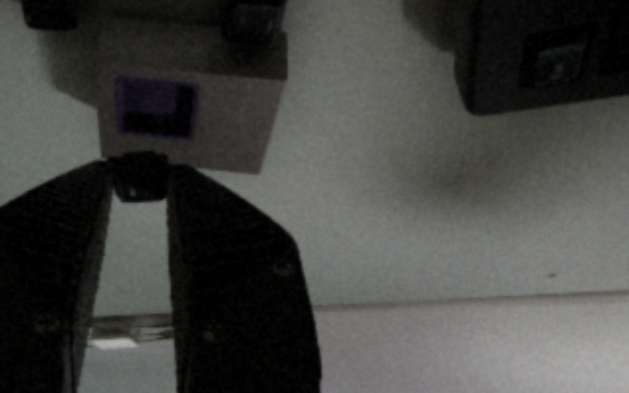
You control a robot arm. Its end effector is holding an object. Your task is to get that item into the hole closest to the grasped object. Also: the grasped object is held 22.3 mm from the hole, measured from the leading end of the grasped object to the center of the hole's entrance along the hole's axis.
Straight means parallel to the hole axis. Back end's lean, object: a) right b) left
a
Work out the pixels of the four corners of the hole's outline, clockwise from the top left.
x=119, y=80, x=194, y=87, x=189, y=137, x=121, y=130
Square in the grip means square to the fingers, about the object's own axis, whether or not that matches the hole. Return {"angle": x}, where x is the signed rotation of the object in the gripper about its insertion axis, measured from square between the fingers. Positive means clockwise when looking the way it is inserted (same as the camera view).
{"angle": -9}
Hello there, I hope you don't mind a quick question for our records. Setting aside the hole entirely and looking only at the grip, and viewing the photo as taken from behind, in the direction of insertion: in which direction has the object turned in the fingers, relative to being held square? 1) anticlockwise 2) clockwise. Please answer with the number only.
1
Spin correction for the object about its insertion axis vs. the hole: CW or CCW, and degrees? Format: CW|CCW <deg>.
CW 8
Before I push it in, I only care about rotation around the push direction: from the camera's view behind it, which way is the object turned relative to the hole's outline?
Counterclockwise
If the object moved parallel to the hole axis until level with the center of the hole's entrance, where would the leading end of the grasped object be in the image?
x=150, y=111
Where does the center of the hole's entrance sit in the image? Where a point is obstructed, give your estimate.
x=156, y=110
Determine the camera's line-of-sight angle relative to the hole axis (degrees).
46
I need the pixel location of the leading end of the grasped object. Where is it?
x=141, y=162
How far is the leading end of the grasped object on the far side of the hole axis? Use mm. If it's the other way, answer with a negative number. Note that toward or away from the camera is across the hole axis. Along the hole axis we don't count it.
1
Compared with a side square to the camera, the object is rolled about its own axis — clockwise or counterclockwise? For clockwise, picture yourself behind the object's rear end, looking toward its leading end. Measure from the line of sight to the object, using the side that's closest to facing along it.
Counterclockwise
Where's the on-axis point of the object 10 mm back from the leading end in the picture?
x=140, y=187
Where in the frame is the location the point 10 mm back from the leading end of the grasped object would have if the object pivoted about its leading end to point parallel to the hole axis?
x=136, y=188
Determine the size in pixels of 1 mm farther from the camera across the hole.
2.1
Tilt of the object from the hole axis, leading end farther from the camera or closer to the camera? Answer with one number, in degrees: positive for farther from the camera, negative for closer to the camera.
5
